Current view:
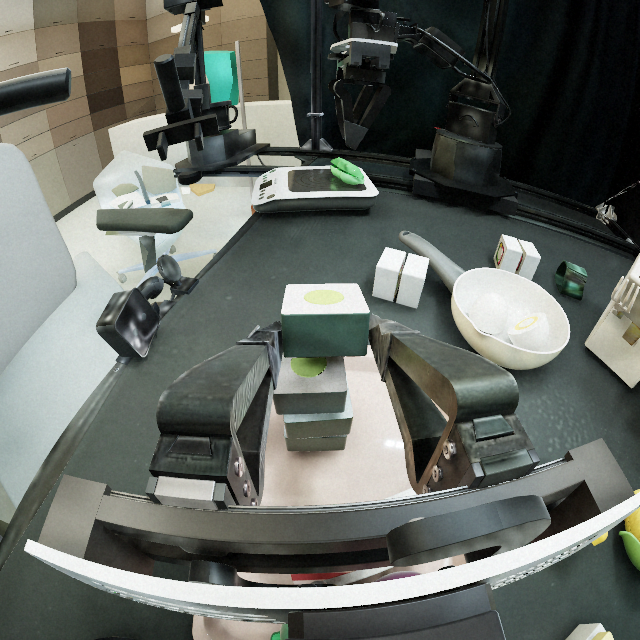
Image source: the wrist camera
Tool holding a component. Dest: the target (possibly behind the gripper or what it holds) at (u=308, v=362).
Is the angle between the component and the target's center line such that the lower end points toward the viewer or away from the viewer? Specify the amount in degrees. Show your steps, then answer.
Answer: Lower end at (323, 337)
20 mm back along its center line: (323, 299)
If it were straight, that would be at (324, 306)
The difference has a component of 9.1 px away from the viewer
At about 1.45 px/mm, that's 9.1 / 1.45 = 6.3 mm
Its back end leans asin(6.3 / 20) = 18° that way, so its lower end points toward the viewer
Answer: 18 degrees toward
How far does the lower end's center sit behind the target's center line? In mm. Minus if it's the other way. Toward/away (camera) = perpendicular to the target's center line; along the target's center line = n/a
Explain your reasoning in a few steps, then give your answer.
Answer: Lower end at (323, 337), target at (308, 362)
Gap along the axis ≈ 14.6 mm
Pushed straight on, it lands at (323, 357)
Its miss has a component of 5.1 px away from the viewer
Scale that way ≈ 1.51 px/mm
Offset = 5.1 / 1.51 = 3.4 mm
Answer: 3.4
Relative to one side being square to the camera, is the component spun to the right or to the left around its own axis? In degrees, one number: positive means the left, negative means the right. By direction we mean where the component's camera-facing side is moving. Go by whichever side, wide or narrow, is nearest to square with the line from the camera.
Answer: -3
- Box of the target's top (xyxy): [270, 334, 348, 393]
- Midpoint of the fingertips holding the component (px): (324, 325)
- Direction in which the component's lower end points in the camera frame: [0.00, 0.90, 0.43]
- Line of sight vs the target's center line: 39 degrees
